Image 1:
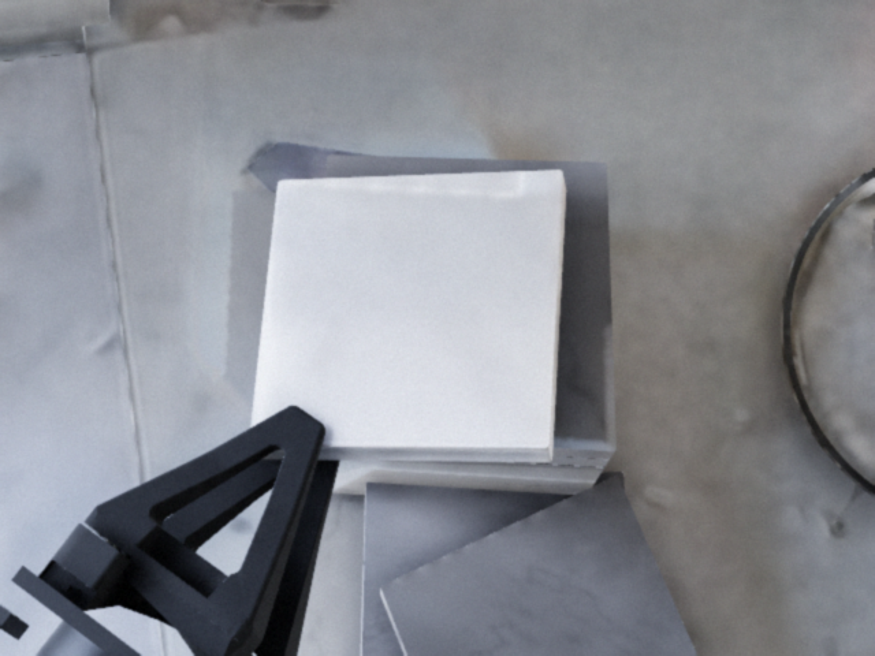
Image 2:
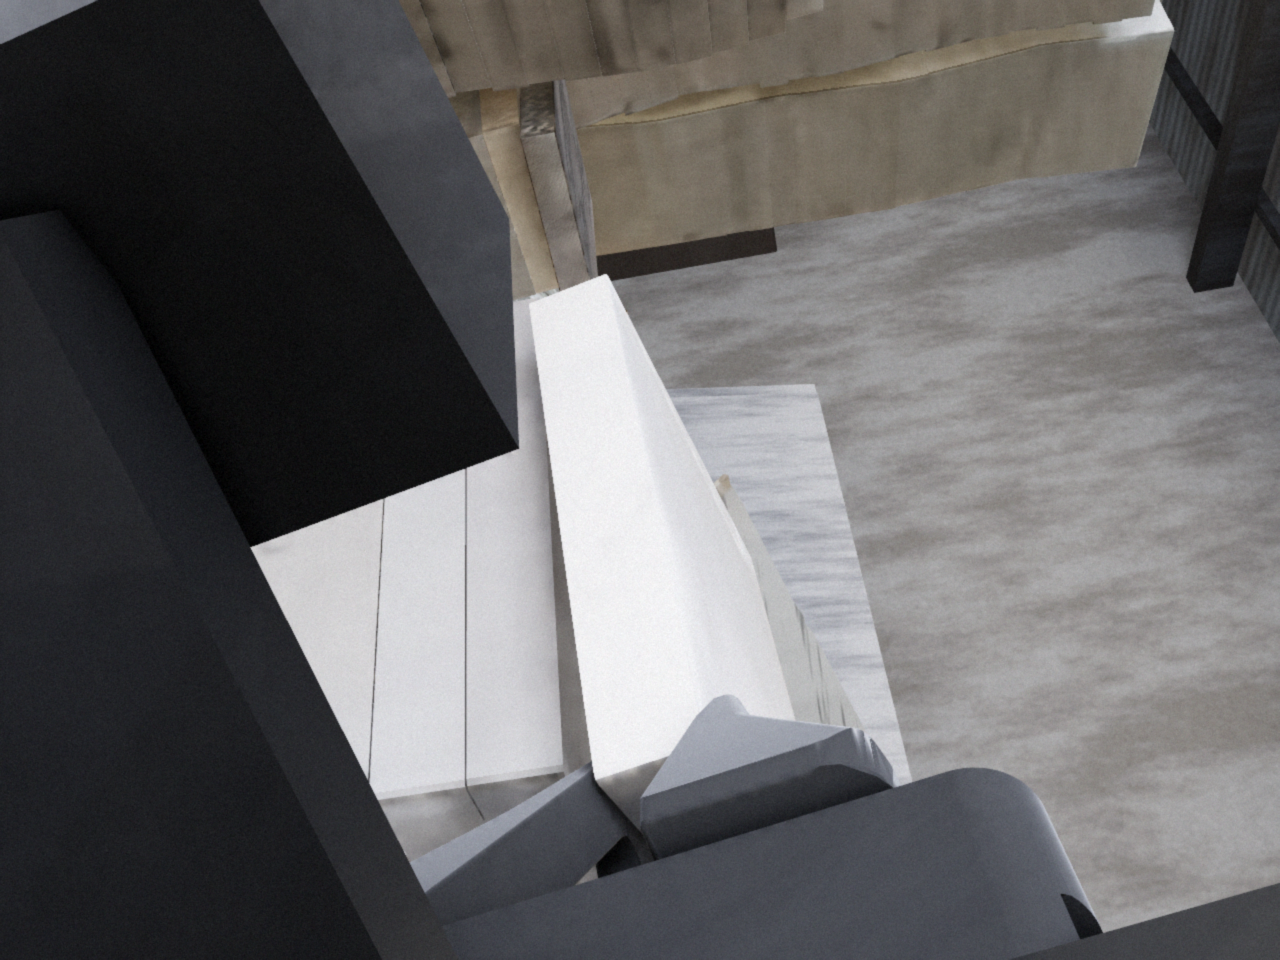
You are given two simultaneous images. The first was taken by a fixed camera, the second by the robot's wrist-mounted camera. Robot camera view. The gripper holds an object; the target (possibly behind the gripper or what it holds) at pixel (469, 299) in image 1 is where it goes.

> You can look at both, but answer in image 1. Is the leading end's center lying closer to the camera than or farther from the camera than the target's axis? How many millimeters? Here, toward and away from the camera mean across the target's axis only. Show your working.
Image 1: leading end at (413, 321), target at (469, 299)
Image 2: leading end at (658, 648), target at (603, 656)
Let g be the gap along the axis, d the offset away from image 1's camera, and s the offset to the right in image 1
s ≈ -17.4 mm
In image 1 it looks -11.6 mm out along the axis: 0.27 g + 0.96 d + 0.04 s = -11.6
In image 2 it looks 10.2 mm out along the axis: 0.99 g + 0.07 d + 0.09 s = 10.2
Solving: g = 12.9 mm, d = -15.0 mm
=> 15.0 mm closer

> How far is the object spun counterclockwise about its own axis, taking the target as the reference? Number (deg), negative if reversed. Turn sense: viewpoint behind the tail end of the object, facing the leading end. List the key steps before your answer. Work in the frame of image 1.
Across its leading end, its midline runs from (269, 321) to (561, 321)
Matched to the target, that would run from (268, 325) to (561, 317)
So it's rolled about 1° clockwise
=> -1

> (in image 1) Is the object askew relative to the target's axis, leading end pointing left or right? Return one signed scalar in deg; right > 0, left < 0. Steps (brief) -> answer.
Leading end at (413, 321)
10 mm back along its center line: (409, 311)
If it were straight, that would be at (414, 314)
The difference has a component of 5.7 px left
At about 2.96 px/mm, that's 5.7 / 2.96 = 1.9 mm
Its tail end leans asin(1.9 / 10) = 11° that way, so its leading end points right
=> 11

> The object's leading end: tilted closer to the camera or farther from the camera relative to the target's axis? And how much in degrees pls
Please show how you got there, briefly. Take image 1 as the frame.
Leading end at (413, 321)
10 mm back along its center line: (409, 311)
If it were straight, that would be at (414, 314)
The difference has a component of 1.4 px farther from the camera
At about 2.86 px/mm, that's 1.4 / 2.86 = 0.5 mm
Its tail end leans asin(0.5 / 10) = 3° that way, so its leading end points closer to the camera
=> 3° closer
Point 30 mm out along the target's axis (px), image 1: (474, 276)
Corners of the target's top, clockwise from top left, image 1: (325, 152), (615, 161), (616, 451), (316, 443)
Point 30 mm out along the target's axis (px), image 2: (751, 632)
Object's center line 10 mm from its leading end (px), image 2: (710, 630)
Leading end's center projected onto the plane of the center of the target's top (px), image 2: (588, 659)
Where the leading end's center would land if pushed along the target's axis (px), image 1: (412, 331)

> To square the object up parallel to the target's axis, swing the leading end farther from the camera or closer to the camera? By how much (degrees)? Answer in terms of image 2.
7° closer
